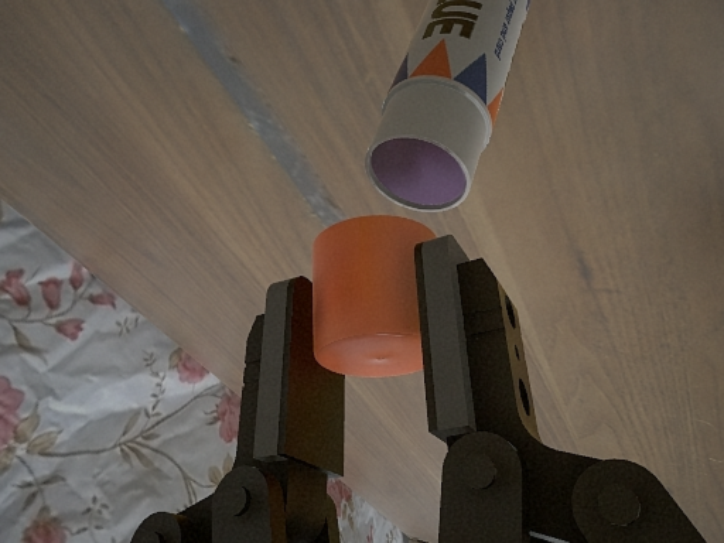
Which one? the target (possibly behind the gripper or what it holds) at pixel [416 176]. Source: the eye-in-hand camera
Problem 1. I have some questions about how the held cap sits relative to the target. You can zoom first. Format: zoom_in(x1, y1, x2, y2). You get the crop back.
zoom_in(130, 20, 510, 400)
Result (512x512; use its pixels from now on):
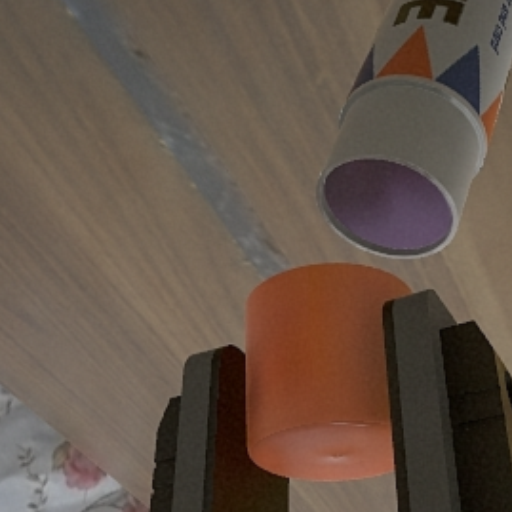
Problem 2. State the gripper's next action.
Tilt the held cap's back end 21° left, pivoting on its leading end. Shift the held cap 0.3 cm right and 0.4 cm toward the camera. Then slide it straight on.
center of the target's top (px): (385, 210)
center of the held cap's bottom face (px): (329, 307)
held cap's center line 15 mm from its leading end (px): (333, 393)
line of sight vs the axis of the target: 49°
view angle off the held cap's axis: 61°
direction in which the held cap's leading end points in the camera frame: [-0.03, -0.89, 0.46]
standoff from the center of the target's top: 2.0 cm
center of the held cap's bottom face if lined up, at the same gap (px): (351, 302)
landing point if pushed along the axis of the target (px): (364, 218)
